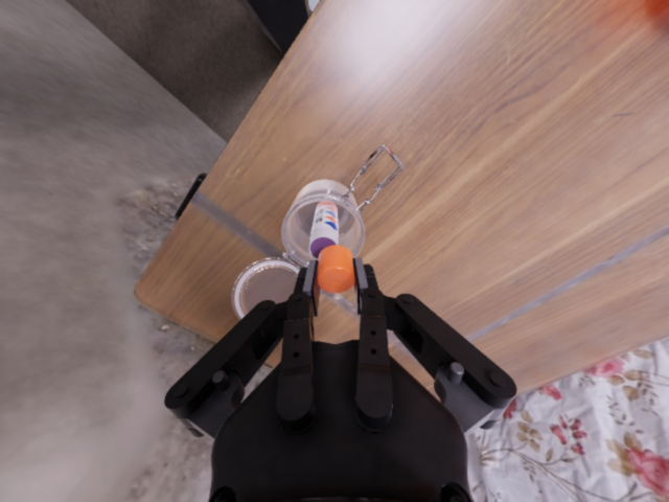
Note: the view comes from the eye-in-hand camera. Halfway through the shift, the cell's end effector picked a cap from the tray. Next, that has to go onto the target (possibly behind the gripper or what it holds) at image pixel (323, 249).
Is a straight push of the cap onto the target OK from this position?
Not yet. Swing the cap's back end 9° toward the viewer, pivoting on its leading end. Move the cap 10.1 mm to the left. Then guide it straight on.
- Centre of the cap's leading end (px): (335, 258)
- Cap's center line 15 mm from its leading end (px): (336, 271)
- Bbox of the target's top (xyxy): [308, 236, 338, 261]
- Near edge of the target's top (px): (323, 236)
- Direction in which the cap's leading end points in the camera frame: [-0.01, -0.62, 0.78]
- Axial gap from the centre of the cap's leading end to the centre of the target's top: 13.9 mm
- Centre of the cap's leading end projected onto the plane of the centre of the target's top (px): (335, 249)
